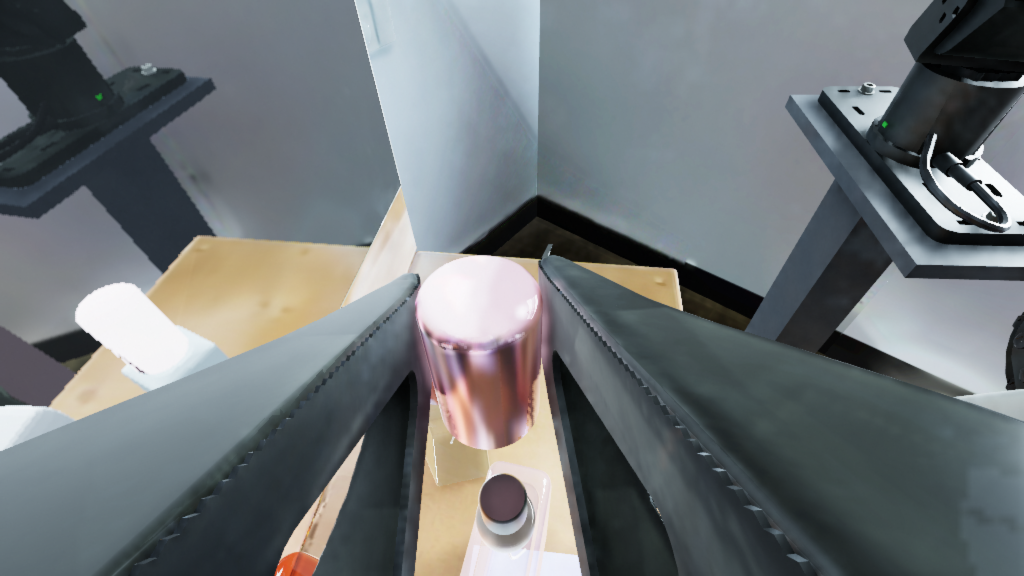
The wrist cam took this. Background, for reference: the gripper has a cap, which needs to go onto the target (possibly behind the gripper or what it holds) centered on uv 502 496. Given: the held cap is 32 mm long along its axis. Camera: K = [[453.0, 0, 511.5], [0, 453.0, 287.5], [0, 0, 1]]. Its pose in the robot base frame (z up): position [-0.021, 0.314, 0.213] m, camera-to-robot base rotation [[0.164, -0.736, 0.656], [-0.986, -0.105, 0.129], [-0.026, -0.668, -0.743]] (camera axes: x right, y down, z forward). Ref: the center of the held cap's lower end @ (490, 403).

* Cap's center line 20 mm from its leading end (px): (483, 338)
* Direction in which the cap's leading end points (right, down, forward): [0.03, 0.71, 0.70]
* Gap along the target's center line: 32.0 mm
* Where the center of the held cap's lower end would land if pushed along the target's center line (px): (498, 465)
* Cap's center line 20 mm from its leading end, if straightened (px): (482, 344)

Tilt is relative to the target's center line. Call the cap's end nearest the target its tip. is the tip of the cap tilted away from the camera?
no

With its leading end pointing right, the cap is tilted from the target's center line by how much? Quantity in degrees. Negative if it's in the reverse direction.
-1

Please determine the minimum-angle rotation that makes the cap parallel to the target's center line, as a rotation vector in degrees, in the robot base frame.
[1, -3, 0]

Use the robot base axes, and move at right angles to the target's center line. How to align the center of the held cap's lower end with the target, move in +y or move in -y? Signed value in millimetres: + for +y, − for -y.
-2.3

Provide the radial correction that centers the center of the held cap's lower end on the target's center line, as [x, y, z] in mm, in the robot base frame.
[-7.0, -2.3, 0.0]

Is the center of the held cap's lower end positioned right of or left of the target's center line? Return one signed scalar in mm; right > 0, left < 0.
-0.1

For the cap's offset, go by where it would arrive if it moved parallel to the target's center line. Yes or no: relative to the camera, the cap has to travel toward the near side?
Yes

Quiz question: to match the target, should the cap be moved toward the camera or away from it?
Toward it
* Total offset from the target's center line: 7.3 mm
